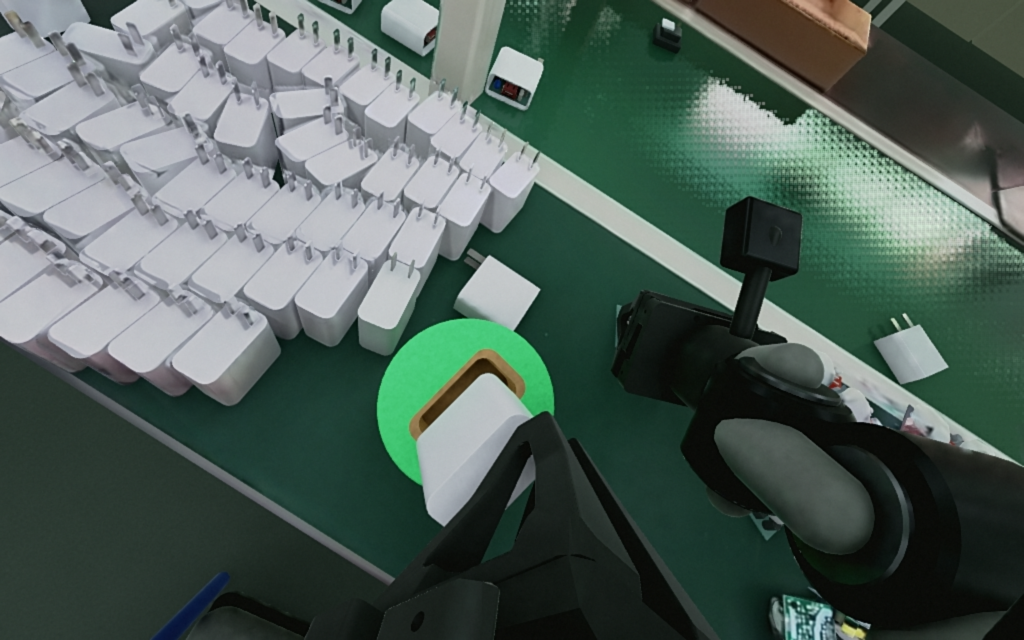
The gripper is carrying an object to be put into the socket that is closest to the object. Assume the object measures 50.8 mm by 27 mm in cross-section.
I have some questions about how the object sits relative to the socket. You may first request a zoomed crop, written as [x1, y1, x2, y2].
[370, 270, 580, 480]
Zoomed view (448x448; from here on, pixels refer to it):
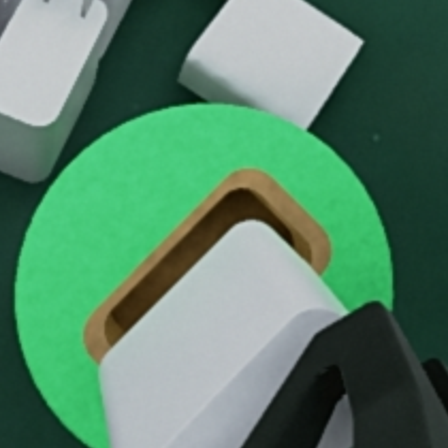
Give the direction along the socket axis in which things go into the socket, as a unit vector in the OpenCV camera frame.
[-0.16, 0.03, 0.99]
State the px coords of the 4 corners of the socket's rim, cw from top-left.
[242, 176], [323, 256], [177, 410], [92, 329]
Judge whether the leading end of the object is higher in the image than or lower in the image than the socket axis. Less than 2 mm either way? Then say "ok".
lower
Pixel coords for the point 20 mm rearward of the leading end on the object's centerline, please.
[228, 366]
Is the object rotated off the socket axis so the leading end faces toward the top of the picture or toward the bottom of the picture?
up
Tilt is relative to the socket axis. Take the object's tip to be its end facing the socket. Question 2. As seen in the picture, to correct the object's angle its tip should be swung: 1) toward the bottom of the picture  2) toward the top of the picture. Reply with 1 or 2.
1
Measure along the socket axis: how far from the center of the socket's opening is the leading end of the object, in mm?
Can't tell exactly from nearly end-on: probably 10 to 36 mm. A side view would settle it.
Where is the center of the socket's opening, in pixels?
[210, 292]
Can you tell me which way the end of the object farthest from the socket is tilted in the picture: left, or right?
Right
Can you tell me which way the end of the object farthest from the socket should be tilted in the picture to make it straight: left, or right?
Left
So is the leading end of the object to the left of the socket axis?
yes
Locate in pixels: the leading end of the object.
[210, 327]
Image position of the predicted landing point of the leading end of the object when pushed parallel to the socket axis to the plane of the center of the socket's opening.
[203, 304]
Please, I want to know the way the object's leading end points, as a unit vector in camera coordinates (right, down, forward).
[-0.27, -0.18, 0.94]
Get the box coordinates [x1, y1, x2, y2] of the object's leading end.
[85, 208, 328, 444]
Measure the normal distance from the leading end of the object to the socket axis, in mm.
4 mm
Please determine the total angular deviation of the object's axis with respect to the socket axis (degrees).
14 degrees
